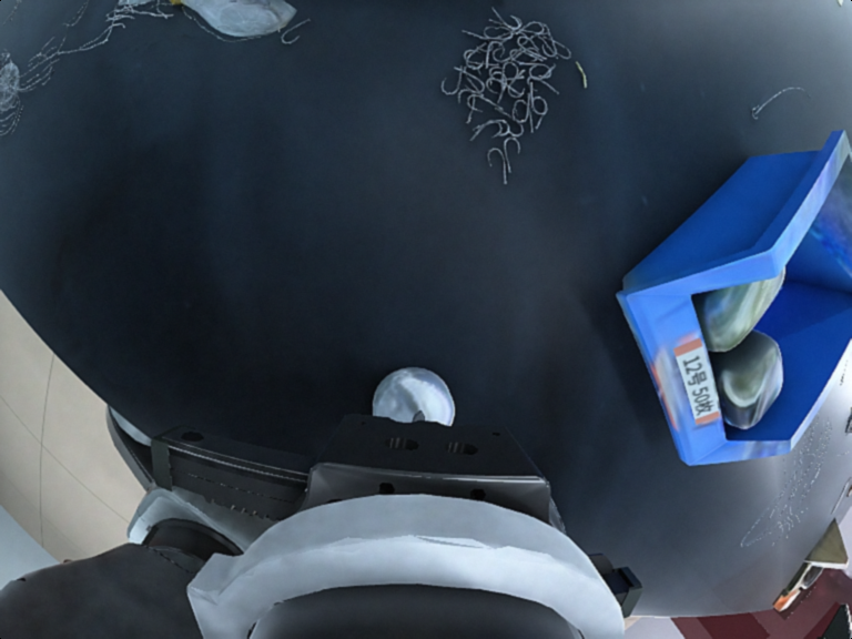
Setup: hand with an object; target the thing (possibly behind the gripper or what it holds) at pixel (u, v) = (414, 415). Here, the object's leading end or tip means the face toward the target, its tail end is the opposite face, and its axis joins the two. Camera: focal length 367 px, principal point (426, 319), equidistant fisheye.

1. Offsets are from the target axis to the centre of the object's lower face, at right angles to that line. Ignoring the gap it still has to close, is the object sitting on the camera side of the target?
No

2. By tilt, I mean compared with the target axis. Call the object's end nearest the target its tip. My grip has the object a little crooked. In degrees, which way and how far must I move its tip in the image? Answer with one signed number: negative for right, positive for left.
7°
